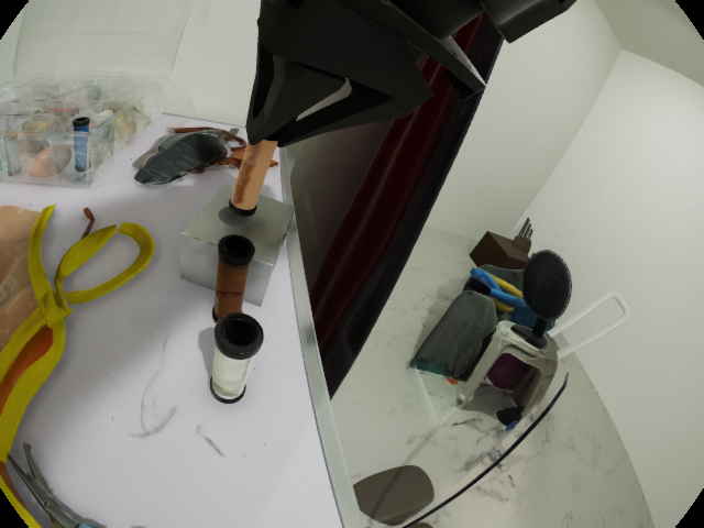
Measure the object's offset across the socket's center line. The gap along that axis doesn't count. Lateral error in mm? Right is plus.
2.9 mm
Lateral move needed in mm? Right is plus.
-2.9 mm
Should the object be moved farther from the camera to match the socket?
No
